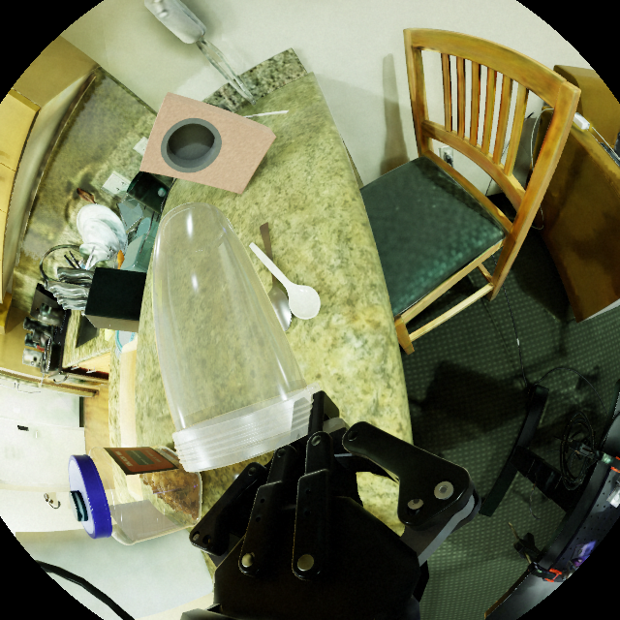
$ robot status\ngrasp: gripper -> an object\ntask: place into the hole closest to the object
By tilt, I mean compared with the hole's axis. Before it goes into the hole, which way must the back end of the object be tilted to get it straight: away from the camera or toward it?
The back end must be tilted 6° toward the camera.

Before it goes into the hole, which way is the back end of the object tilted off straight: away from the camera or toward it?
The back end is tilted 6° away from the camera.

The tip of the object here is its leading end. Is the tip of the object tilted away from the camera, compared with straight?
No

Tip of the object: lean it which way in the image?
Right

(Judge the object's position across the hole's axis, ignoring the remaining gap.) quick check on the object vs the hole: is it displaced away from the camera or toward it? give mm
toward the camera, 4.0 mm

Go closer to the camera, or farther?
Farther.
